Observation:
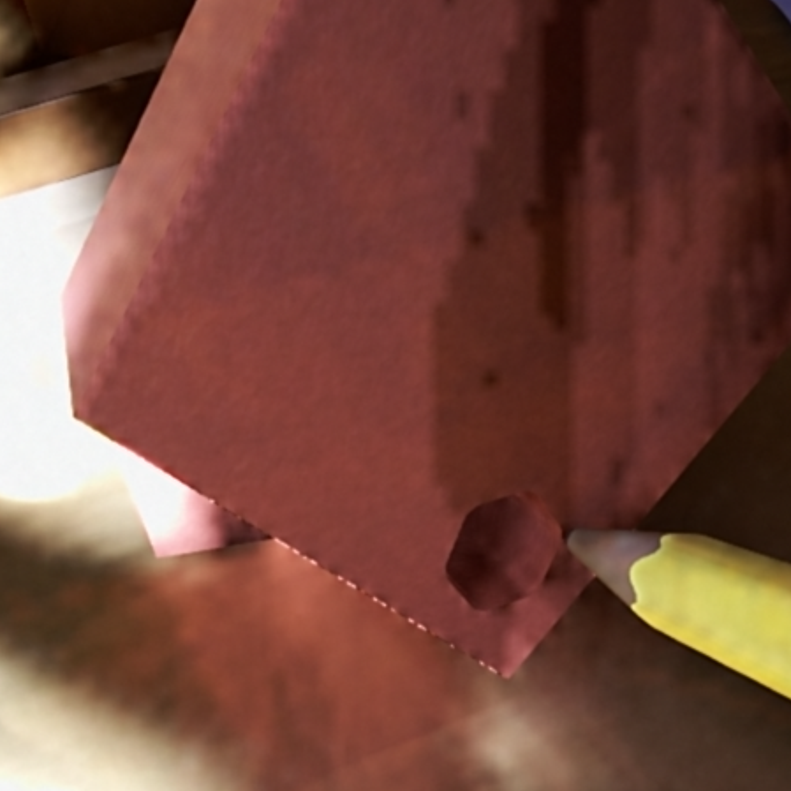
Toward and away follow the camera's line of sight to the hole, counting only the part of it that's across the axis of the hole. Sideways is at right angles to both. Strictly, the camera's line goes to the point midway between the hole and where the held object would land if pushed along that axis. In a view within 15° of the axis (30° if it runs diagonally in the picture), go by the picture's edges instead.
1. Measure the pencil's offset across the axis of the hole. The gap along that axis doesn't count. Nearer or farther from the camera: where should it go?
nearer
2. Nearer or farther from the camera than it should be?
farther
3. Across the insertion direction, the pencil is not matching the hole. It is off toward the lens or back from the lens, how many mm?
Back from the lens, 4.1 mm.
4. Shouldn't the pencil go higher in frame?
No
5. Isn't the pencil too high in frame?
Yes
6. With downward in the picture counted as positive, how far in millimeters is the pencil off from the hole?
-4.9 mm
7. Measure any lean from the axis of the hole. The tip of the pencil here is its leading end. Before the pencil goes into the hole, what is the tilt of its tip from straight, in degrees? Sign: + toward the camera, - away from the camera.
-7°
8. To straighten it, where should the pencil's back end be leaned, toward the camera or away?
It should be leaned away from the camera.
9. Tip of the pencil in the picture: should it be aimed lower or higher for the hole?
higher
